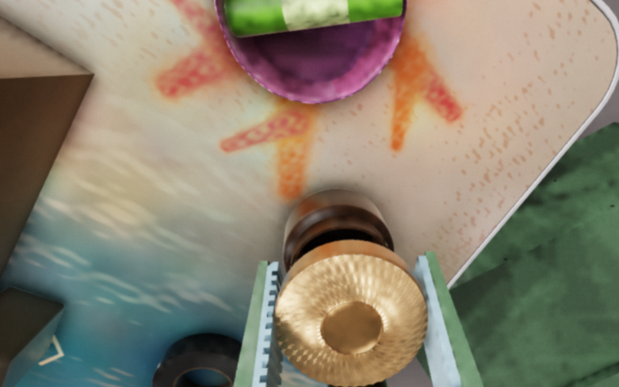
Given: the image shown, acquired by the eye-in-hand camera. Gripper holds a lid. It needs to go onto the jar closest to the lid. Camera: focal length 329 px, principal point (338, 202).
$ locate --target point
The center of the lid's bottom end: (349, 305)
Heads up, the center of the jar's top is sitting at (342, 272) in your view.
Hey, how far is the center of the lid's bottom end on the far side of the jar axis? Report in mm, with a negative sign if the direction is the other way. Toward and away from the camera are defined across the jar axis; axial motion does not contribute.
0

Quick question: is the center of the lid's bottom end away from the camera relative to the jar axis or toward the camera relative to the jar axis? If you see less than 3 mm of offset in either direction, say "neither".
neither

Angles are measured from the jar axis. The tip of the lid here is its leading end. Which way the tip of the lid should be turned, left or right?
It should be turned to the left.

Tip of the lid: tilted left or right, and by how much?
Right by 3°

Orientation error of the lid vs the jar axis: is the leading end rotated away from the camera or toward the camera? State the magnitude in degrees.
away, 7 degrees

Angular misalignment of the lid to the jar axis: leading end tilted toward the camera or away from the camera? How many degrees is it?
away, 7 degrees
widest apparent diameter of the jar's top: 104 px
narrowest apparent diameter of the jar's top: 87 px
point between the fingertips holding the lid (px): (347, 275)
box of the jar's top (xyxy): [289, 225, 392, 314]
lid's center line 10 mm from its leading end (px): (351, 321)
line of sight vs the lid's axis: 33 degrees
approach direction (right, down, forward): [-0.10, -0.38, 0.92]
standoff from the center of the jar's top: 22 mm
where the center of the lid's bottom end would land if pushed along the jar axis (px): (343, 272)
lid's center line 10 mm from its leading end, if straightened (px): (353, 324)
